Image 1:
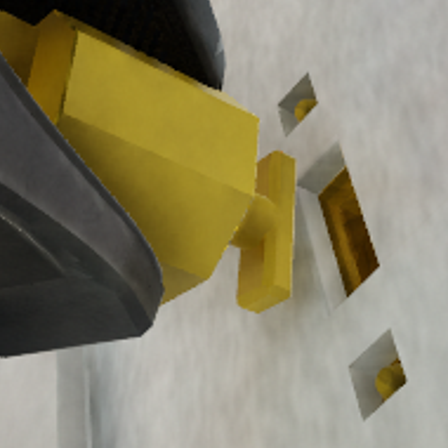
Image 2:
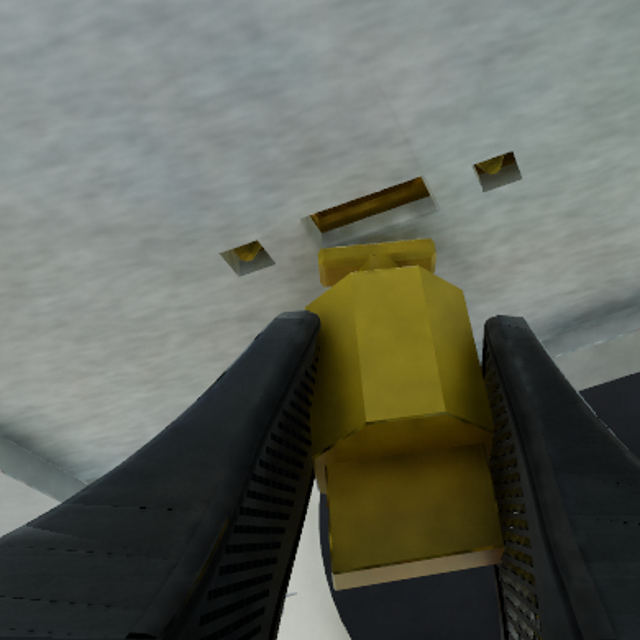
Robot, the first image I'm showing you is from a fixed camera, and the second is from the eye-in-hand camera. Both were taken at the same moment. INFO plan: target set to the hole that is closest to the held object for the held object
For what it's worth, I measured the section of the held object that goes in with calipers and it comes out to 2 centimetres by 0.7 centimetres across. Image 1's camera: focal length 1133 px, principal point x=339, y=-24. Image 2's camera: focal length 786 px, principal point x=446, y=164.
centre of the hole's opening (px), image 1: x=331, y=221
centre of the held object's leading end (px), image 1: x=281, y=234
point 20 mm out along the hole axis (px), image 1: x=203, y=162
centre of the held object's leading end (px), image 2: x=376, y=252
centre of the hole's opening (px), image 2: x=370, y=216
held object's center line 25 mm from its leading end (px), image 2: x=393, y=378
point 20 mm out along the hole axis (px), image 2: x=383, y=310
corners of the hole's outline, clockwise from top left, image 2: x=301, y=220, x=421, y=179, x=437, y=212, x=323, y=251
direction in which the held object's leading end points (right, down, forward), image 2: [-0.17, -0.68, 0.71]
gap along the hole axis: 2.9 mm
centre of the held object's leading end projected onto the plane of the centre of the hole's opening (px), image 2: x=374, y=240
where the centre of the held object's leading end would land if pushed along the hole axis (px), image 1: x=298, y=242

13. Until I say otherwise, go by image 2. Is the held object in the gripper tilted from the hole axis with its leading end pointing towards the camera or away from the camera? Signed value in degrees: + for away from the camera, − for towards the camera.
-1

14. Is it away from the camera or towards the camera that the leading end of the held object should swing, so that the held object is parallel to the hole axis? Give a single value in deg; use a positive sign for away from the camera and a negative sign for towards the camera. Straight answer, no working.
+1

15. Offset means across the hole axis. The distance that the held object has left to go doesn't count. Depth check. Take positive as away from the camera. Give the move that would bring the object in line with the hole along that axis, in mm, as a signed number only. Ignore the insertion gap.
-6.2

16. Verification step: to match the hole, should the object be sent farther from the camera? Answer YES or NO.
NO

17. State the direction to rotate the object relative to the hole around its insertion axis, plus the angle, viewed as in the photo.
counterclockwise, 20°

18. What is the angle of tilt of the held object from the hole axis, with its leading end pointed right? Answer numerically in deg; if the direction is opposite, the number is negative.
0

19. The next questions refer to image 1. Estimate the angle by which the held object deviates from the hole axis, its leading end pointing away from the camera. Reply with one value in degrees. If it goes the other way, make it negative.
-1

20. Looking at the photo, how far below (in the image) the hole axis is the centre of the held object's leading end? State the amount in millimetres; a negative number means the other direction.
+4.0

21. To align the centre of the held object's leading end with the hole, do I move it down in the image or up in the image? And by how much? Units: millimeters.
4.0 mm up
